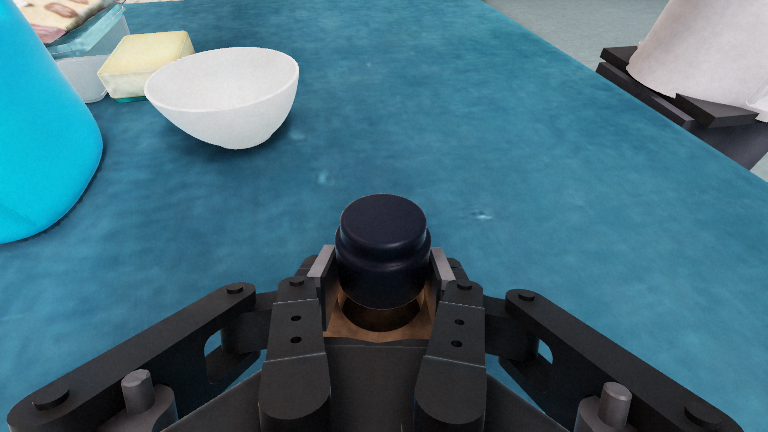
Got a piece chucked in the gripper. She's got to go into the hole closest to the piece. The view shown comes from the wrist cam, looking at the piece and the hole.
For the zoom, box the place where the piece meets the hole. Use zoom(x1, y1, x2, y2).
zoom(280, 190, 460, 370)
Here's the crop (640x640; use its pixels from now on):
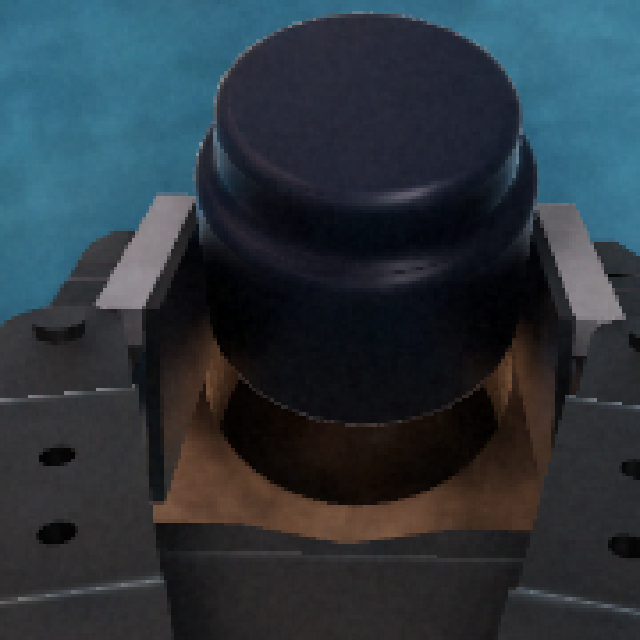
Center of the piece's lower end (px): (363, 304)
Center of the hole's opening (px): (358, 359)
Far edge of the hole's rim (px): (357, 236)
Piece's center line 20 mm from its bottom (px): (366, 191)
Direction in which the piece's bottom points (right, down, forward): [-0.02, 0.79, 0.62]
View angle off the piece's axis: 42°
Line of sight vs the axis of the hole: 32°
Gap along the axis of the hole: 9 mm

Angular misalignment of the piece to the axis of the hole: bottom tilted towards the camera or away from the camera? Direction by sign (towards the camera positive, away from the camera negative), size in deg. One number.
8

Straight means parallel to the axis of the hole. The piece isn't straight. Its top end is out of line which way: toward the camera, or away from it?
away

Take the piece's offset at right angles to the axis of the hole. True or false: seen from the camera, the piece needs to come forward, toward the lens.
True
